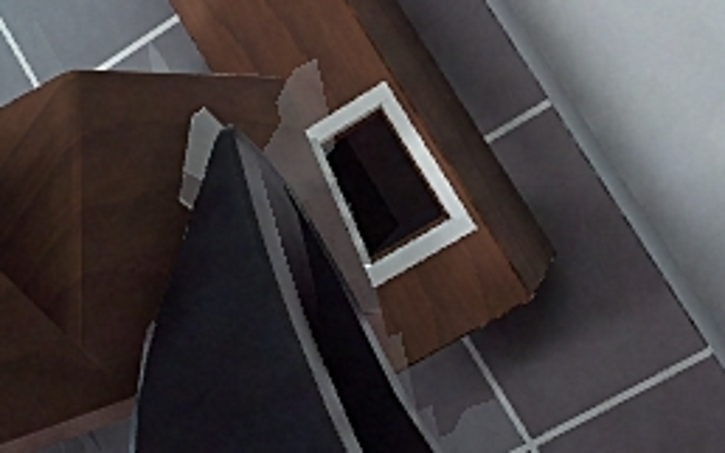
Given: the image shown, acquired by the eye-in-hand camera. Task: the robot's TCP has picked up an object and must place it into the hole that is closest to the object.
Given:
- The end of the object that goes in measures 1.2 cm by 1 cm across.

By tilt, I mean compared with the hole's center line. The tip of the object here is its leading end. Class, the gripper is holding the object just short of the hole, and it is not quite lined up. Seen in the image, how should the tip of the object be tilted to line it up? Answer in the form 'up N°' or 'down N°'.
up 9°
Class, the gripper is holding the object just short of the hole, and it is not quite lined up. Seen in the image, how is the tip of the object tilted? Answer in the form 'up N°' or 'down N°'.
down 9°
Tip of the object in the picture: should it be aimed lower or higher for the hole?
higher
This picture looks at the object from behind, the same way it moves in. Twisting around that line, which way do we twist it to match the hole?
Counterclockwise.
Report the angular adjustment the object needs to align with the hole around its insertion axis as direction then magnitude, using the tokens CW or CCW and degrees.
CCW 5
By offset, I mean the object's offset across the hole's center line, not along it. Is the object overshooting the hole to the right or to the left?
right
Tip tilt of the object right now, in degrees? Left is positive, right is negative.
-5°
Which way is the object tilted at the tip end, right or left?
Right
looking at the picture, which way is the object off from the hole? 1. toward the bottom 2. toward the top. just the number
2
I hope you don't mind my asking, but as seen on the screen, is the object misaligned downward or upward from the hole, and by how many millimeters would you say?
Upward, 3 mm
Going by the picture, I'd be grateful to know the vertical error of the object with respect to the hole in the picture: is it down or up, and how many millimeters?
Up, 3 mm
